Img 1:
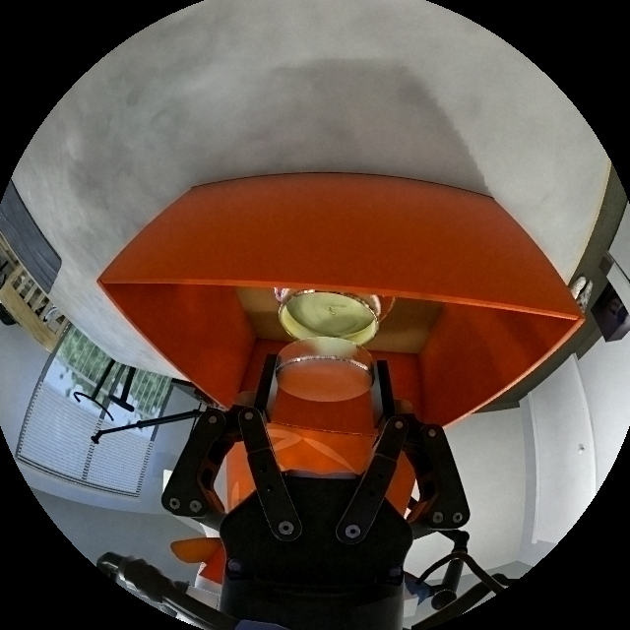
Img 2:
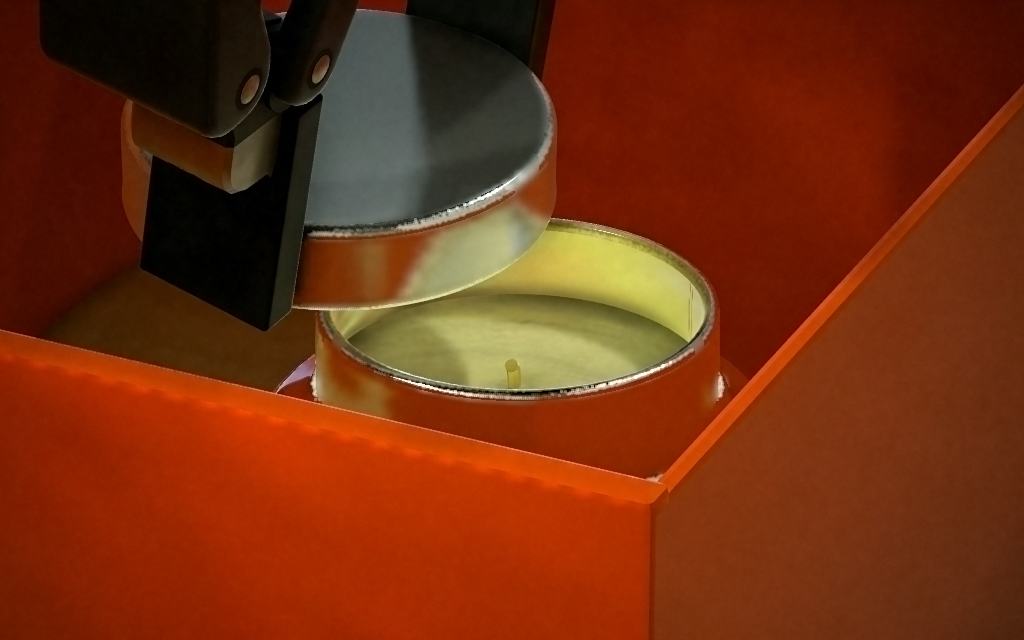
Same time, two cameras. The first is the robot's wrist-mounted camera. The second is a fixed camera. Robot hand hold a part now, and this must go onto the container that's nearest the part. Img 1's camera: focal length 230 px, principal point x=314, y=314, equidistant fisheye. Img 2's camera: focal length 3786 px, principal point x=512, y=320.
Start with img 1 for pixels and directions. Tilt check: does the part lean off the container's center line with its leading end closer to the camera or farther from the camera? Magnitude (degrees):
4.8° farther
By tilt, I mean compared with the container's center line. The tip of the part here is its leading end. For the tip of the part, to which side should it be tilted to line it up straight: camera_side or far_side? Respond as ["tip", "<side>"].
["tip", "camera_side"]
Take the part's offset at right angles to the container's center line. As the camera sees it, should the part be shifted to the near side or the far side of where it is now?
the near side
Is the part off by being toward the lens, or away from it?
Away from the lens, 30 mm.
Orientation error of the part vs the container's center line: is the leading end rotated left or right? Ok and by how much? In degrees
6.0° left
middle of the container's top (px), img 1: x=327, y=326
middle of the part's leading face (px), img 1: x=324, y=365
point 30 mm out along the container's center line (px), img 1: x=319, y=373
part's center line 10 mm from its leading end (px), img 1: x=324, y=379
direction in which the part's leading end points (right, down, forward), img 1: [0.05, -0.73, 0.68]
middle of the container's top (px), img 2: x=517, y=300
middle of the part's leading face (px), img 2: x=339, y=191
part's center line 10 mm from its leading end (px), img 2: x=339, y=133
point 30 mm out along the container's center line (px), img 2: x=519, y=110
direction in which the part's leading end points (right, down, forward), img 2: [-0.02, 0.83, 0.56]
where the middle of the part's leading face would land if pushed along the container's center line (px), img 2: x=340, y=257
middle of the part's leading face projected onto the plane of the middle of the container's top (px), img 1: x=327, y=351
